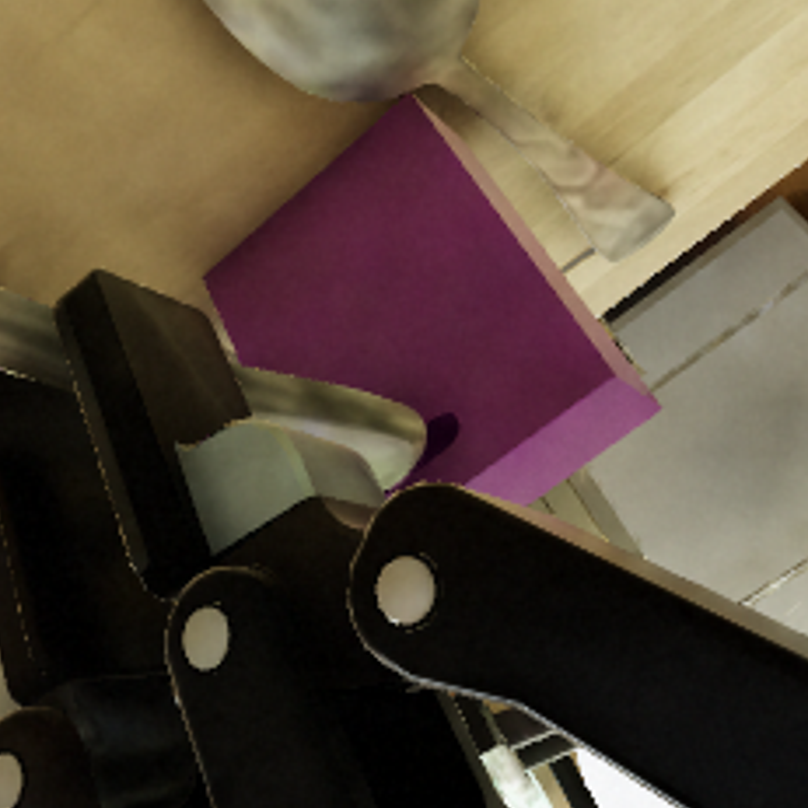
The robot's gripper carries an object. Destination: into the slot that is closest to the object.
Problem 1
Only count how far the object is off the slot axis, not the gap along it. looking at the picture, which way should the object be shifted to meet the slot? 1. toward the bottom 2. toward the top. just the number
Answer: 2
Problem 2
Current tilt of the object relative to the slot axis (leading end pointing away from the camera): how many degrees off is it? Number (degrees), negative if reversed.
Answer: -2.5
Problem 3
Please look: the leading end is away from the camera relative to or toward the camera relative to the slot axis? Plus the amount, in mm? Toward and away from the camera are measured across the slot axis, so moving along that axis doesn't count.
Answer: Toward, 0.6 mm
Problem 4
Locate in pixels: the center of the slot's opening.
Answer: x=400, y=463
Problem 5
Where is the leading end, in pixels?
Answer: x=396, y=473
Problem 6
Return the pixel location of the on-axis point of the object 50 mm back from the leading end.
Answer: x=209, y=405
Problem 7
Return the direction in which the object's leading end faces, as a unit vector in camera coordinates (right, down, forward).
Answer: [0.58, 0.34, 0.74]
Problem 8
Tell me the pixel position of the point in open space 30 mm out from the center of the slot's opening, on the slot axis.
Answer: x=305, y=432
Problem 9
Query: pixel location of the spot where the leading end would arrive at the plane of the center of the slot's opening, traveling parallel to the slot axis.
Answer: x=400, y=474
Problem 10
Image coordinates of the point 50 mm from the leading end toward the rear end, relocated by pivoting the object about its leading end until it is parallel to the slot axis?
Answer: x=217, y=417
